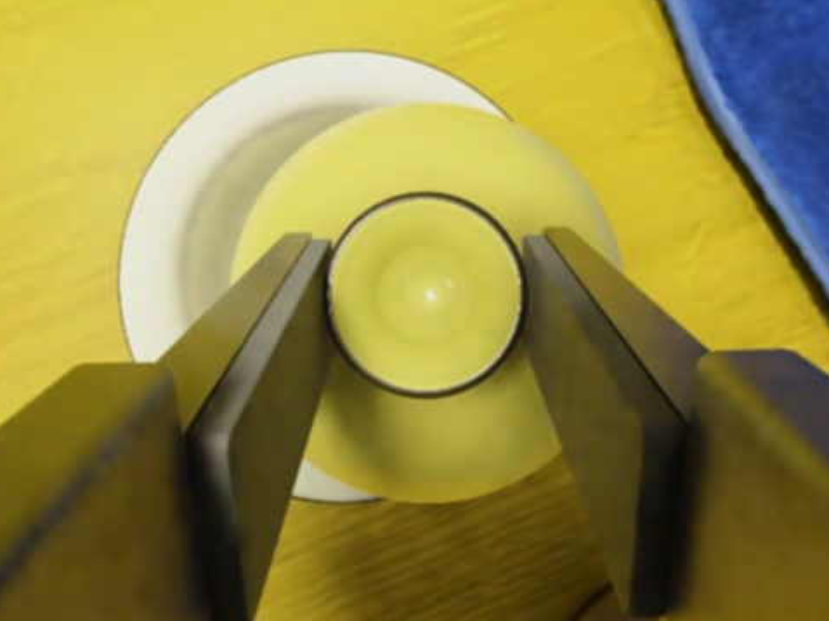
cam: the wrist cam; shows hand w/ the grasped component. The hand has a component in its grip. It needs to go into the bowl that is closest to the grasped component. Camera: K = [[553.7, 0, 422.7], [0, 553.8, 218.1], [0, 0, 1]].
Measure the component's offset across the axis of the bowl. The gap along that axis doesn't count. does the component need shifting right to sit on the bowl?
no
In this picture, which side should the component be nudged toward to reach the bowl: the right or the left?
It should be nudged toward the left.
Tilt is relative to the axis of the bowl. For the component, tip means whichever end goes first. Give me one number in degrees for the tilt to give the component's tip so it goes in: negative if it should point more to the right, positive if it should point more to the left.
+4°
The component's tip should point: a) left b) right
a
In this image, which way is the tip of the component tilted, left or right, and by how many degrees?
Right, 4 degrees
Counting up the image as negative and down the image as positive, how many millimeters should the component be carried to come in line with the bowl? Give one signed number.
-5.5 mm
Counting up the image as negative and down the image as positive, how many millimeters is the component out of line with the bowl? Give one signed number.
+5.5 mm
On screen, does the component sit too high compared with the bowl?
No
